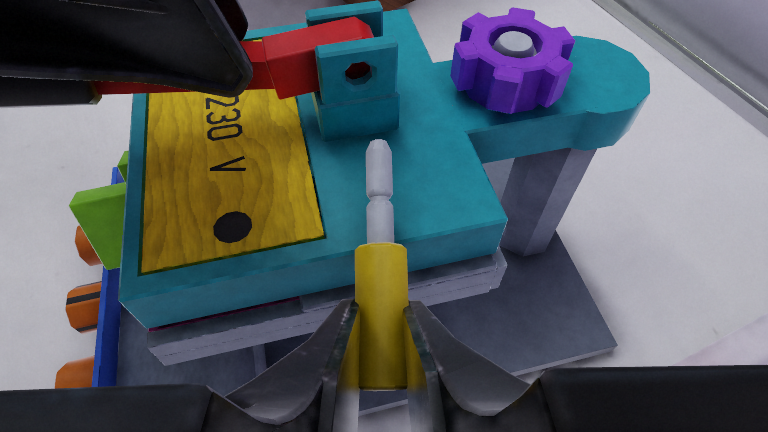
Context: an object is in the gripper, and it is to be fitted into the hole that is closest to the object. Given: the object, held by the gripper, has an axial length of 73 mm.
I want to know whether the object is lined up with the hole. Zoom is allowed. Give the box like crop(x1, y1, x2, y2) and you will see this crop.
crop(250, 20, 480, 250)
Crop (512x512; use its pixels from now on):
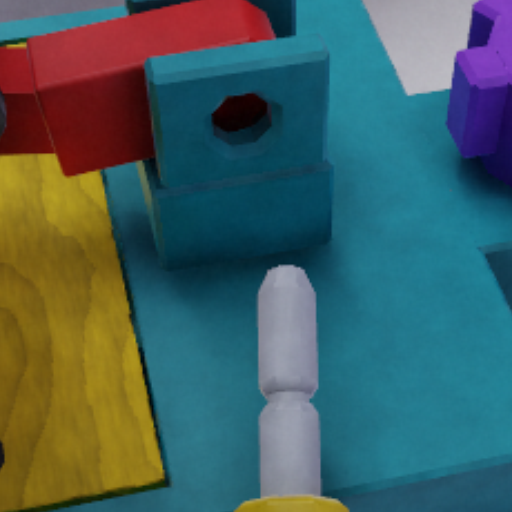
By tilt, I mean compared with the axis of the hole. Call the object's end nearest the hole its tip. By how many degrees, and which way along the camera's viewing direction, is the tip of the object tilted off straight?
18° toward the camera
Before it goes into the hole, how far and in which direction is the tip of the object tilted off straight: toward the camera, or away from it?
18° toward the camera
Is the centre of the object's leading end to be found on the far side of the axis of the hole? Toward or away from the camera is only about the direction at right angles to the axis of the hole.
no
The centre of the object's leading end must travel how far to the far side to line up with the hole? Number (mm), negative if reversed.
0.9
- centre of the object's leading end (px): (286, 271)
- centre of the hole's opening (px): (244, 125)
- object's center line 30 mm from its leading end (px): (290, 480)
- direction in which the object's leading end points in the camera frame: [-0.02, -0.97, 0.25]
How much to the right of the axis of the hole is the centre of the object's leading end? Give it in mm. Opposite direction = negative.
-0.5
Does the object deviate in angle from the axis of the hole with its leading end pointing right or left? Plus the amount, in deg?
right, 15°
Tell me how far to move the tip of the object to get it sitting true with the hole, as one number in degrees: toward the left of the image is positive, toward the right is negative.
15°
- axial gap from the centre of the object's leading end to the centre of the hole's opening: 33.1 mm
